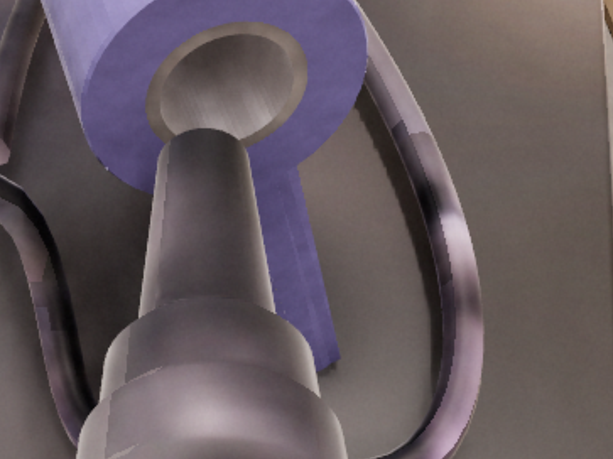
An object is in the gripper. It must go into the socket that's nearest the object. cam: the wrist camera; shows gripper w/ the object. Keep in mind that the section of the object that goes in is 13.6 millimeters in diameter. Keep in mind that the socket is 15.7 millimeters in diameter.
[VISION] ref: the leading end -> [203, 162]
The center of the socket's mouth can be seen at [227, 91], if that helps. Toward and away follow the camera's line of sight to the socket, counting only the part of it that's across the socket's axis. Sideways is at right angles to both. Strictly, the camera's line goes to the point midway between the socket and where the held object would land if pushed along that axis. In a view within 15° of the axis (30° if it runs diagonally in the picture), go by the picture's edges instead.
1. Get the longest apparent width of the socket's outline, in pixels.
141 px
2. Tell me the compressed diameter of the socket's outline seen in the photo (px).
102 px
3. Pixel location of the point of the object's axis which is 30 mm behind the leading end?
[208, 375]
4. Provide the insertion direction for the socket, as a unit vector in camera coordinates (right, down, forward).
[-0.21, -0.75, 0.63]
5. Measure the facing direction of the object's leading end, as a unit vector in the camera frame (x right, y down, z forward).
[0.04, -0.77, 0.64]
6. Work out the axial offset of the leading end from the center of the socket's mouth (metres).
0.0087 m
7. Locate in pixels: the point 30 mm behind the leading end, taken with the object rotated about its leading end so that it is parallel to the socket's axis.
[286, 370]
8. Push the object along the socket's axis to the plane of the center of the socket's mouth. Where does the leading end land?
[182, 111]
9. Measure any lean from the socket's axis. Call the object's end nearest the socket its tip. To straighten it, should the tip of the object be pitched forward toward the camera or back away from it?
The tip should be pitched forward toward the camera.
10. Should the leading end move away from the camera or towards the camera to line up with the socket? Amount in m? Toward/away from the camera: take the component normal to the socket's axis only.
towards, 0.0001 m
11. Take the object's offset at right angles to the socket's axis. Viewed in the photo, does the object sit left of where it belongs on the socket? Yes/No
Yes
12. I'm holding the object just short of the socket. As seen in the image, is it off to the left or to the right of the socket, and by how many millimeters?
To the left, 5.5 mm
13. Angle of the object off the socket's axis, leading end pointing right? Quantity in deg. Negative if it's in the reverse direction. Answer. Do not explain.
13
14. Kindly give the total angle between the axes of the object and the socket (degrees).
15 degrees
